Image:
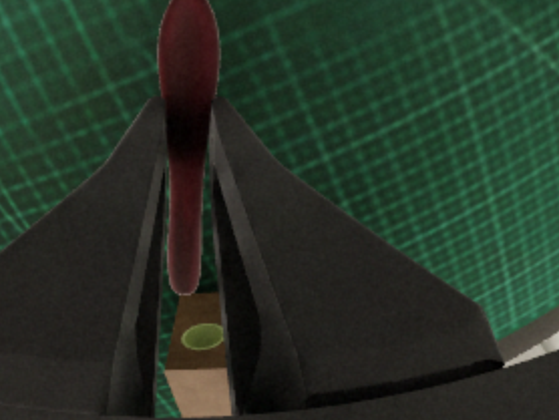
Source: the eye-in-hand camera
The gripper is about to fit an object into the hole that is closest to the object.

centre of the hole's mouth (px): (203, 336)
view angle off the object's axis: 31°
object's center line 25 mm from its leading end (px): (185, 241)
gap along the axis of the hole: 26.3 mm
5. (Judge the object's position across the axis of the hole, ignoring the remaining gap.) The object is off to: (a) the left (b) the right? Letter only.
a
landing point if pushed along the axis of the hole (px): (201, 345)
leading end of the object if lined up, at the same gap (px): (187, 280)
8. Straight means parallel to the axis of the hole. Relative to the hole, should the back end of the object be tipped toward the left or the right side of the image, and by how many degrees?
Toward the left side, 9 degrees
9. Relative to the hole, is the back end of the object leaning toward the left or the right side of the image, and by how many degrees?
Toward the right side, 9 degrees
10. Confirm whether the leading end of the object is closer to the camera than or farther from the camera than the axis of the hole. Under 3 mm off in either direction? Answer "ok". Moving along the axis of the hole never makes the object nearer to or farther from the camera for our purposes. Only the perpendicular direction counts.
closer
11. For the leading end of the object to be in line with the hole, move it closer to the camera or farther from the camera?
farther
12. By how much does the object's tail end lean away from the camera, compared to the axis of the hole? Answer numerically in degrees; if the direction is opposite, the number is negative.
-18
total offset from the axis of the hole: 4.2 mm
